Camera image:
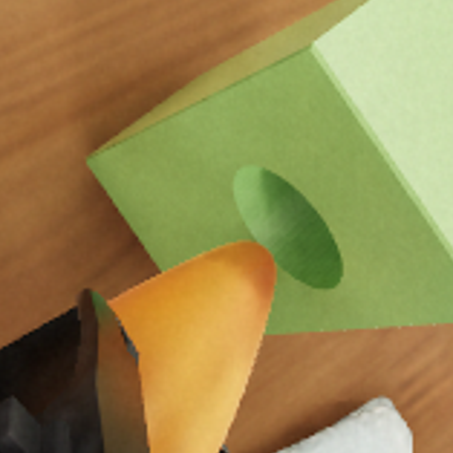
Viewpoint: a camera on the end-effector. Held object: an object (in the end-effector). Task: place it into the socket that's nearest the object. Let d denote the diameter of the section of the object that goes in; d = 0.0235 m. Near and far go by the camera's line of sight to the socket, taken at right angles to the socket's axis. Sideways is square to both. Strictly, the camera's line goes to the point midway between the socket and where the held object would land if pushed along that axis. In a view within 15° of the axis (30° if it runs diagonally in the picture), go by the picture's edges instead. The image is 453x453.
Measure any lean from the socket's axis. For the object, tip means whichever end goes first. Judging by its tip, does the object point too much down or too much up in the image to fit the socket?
up
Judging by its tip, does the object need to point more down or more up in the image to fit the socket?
down
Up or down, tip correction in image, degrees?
Down 8°
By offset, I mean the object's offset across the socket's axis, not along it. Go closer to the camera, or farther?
Closer.
